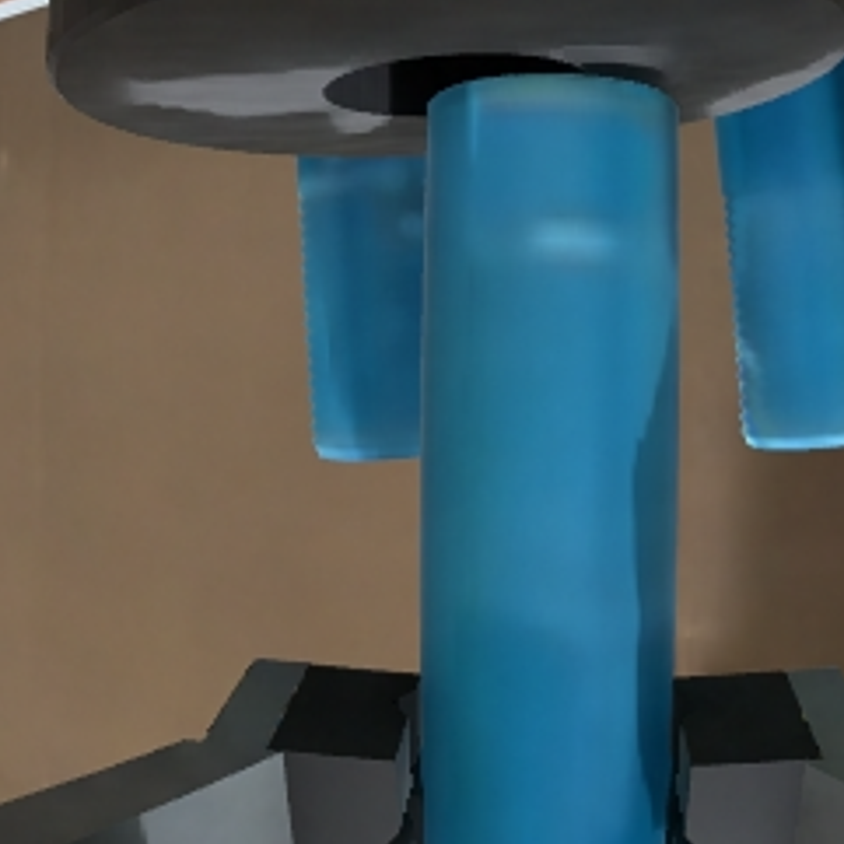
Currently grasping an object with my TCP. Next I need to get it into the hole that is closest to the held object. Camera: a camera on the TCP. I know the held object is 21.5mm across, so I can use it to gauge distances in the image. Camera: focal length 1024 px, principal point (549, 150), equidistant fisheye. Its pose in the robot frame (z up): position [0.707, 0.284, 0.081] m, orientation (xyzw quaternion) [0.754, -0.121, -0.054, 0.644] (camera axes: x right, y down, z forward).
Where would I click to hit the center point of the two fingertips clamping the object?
(546, 735)
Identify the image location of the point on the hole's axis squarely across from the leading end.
(456, 105)
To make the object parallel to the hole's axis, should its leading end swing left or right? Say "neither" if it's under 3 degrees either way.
Left
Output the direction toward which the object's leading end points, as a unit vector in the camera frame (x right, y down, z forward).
[0.01, -0.98, 0.19]
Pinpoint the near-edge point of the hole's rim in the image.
(446, 54)
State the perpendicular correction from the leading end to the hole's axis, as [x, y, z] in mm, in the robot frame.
[-7.2, 4.7, 0.0]
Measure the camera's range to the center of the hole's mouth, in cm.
8.7 cm
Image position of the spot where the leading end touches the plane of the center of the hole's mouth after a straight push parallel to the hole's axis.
(552, 88)
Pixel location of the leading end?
(553, 104)
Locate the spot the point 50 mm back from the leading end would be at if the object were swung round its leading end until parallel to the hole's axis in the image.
(596, 675)
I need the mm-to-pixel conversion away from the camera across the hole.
2.8
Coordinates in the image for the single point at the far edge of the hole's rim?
(463, 115)
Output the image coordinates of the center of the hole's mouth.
(455, 88)
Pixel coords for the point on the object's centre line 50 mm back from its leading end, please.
(547, 680)
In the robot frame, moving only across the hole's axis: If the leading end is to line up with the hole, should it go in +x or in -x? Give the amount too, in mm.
-x, 7.2 mm
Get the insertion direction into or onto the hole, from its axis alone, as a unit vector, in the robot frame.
[0.00, 0.00, -1.00]
